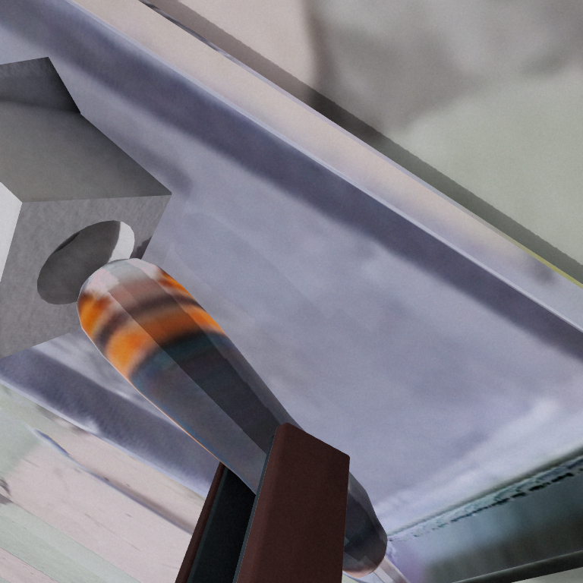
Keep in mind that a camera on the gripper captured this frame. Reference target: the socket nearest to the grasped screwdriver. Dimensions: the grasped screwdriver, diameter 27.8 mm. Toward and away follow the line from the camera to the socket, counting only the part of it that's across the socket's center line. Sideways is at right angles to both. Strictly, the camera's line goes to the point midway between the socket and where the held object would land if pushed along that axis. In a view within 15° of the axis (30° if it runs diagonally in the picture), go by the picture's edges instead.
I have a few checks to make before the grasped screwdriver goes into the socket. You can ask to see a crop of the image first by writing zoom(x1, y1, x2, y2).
zoom(0, 170, 330, 500)
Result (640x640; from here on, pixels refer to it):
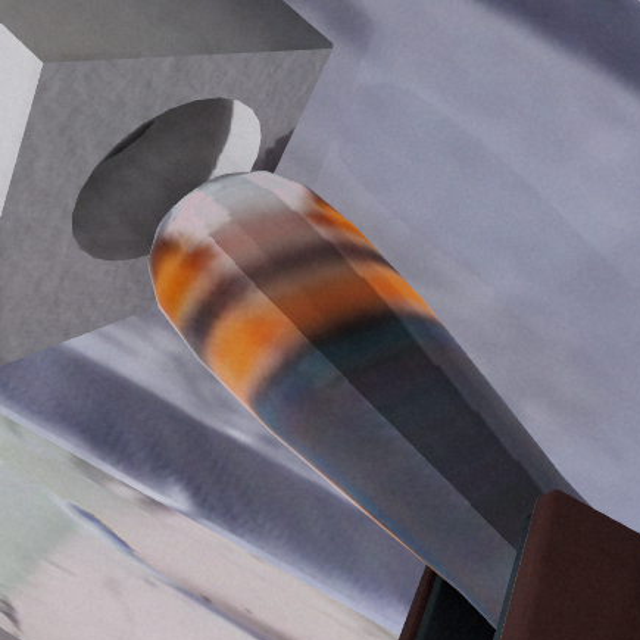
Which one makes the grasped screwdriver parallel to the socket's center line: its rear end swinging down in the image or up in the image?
Up
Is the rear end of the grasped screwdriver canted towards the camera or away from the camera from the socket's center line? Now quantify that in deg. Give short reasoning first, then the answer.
If it were straight, the grasped screwdriver would be seen about 60° from end-on
It's seen about 71° from end-on
Its rear end leans 71 - 60 = 11° away from the camera, so its leading end points towards the camera
So: 11 degrees away
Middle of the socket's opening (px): x=174, y=181
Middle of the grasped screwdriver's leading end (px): x=194, y=201
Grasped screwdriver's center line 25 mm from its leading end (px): x=314, y=327
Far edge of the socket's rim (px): x=212, y=217
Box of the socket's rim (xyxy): [71, 97, 261, 261]
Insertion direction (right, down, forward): [-0.75, -0.64, 0.16]
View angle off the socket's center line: 59 degrees
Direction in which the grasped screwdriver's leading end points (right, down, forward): [-0.69, -0.72, -0.01]
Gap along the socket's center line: 4.3 mm
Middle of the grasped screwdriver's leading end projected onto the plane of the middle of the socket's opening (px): x=174, y=182
